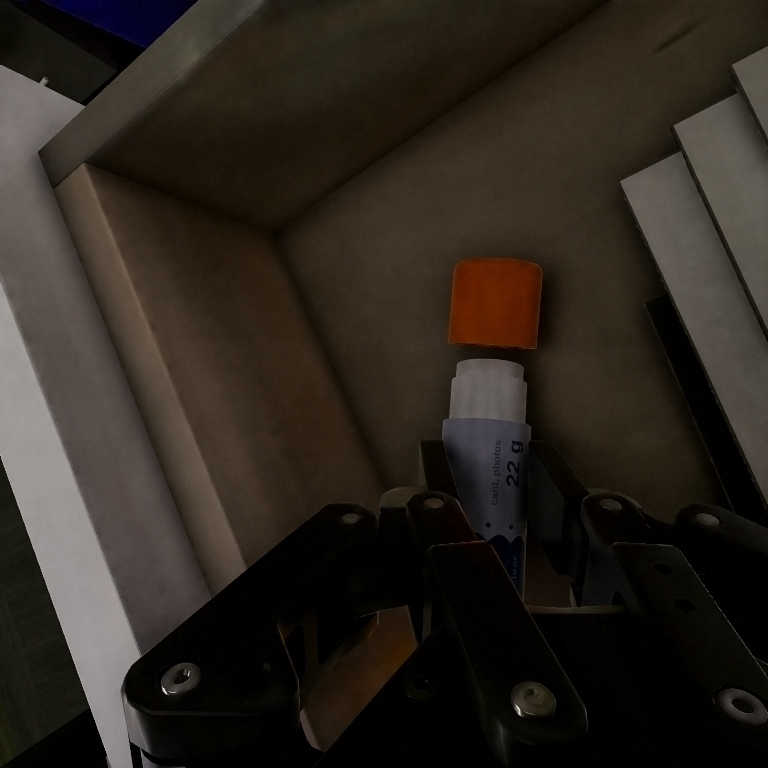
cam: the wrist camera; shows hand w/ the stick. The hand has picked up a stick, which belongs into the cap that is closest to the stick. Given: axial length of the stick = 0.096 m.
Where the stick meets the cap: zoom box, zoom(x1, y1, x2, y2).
zoom(360, 280, 660, 580)
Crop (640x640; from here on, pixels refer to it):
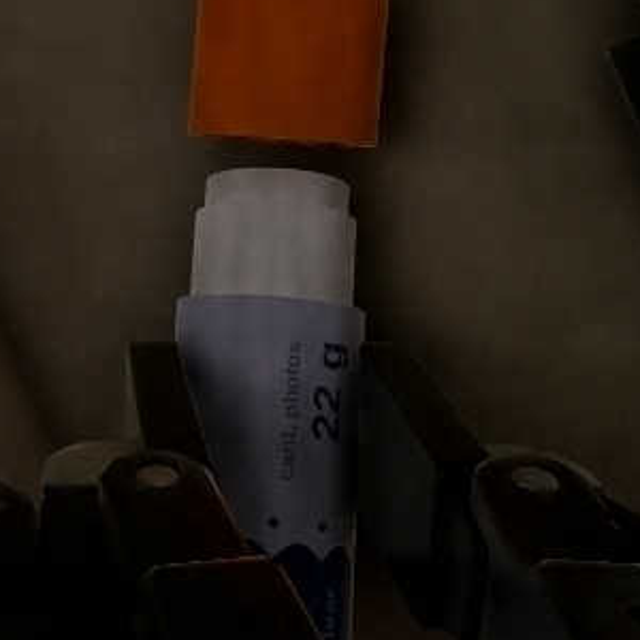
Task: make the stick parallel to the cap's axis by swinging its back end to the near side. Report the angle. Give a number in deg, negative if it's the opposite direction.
-14
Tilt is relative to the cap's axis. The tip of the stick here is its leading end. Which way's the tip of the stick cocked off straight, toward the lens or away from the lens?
Away
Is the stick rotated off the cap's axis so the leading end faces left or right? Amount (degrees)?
1° left
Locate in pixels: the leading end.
[277, 185]
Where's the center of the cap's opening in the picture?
[280, 140]
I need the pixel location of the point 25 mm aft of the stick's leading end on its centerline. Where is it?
[267, 354]
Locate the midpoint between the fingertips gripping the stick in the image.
[261, 402]
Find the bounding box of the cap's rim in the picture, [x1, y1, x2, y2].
[198, 134, 365, 146]
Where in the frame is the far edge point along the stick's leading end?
[276, 200]
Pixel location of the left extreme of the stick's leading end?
[206, 181]
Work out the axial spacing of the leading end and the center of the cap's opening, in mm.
6.6
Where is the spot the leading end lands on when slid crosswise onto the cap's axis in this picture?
[276, 185]
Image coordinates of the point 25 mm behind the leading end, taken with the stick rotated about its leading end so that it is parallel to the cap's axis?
[263, 353]
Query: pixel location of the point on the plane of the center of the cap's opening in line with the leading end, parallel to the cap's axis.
[280, 140]
